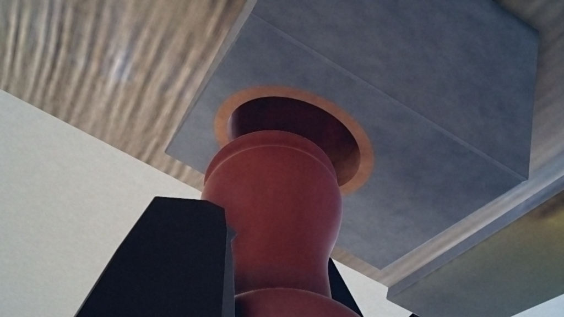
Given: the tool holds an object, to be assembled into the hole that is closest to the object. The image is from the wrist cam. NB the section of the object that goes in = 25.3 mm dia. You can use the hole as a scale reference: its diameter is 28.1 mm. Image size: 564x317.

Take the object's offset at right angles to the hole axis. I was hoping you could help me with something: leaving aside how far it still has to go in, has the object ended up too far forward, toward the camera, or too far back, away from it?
forward
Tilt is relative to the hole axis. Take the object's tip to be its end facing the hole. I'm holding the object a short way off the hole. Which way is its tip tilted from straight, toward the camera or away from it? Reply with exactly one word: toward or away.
away
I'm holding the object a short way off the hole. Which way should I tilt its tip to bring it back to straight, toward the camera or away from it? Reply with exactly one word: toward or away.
toward
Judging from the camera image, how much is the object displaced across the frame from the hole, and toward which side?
1.4 mm toward the left
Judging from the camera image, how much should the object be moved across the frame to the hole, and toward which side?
1.4 mm toward the right
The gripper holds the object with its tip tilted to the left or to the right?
The tip is tilted to the left.
